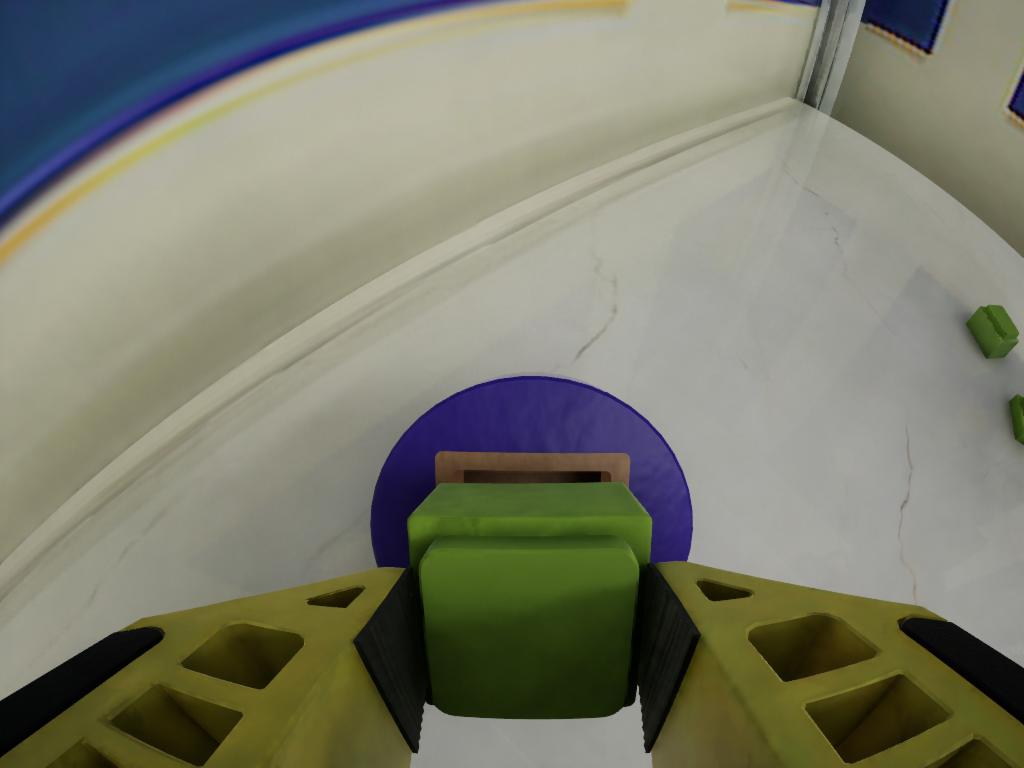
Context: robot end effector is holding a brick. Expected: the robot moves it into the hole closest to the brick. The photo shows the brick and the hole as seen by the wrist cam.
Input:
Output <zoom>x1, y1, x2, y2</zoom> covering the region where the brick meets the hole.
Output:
<zoom>310, 358, 720, 768</zoom>
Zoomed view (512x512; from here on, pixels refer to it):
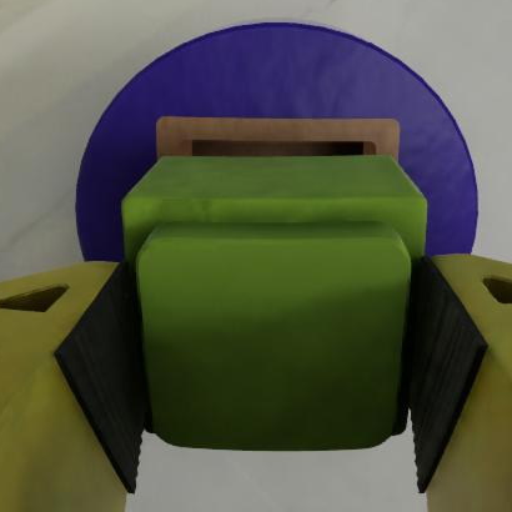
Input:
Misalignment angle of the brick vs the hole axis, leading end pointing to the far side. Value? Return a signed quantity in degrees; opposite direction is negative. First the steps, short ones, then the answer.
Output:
If it were straight, the brick would be seen about 27° from end-on
It's seen about 24° from end-on
Its rear end leans 27 - 24 = 3° to the near side, so its leading end points to the far side
Answer: +3
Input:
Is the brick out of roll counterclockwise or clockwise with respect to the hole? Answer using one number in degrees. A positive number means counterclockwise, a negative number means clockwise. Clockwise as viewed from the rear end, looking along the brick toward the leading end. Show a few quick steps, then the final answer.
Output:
Across its leading end, its midline runs from (163, 263) to (390, 262)
Matched to the hole, that would run from (163, 260) to (390, 264)
So it's rolled about 1° counterclockwise
Answer: +1
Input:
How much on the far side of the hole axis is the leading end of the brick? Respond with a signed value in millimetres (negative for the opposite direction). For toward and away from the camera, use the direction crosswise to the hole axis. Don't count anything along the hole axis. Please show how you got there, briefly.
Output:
Leading end at (276, 265), hole at (276, 232)
Gap along the axis ≈ 20.8 mm
Pushed straight in, it lands at (277, 211)
Its miss has a component of 20.9 px to the near side
Scale that way ≈ 5.25 px/mm
Offset = 20.9 / 5.25 = 4.0 mm
Answer: -4.0
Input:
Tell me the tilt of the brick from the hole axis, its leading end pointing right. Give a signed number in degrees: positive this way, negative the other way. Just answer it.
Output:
+1
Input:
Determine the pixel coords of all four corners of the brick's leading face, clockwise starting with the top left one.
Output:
(158, 155), (394, 153), (383, 356), (169, 356)
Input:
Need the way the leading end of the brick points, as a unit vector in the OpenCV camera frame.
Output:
[0.05, -0.02, 1.00]
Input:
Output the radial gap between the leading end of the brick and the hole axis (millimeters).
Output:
4.0 mm
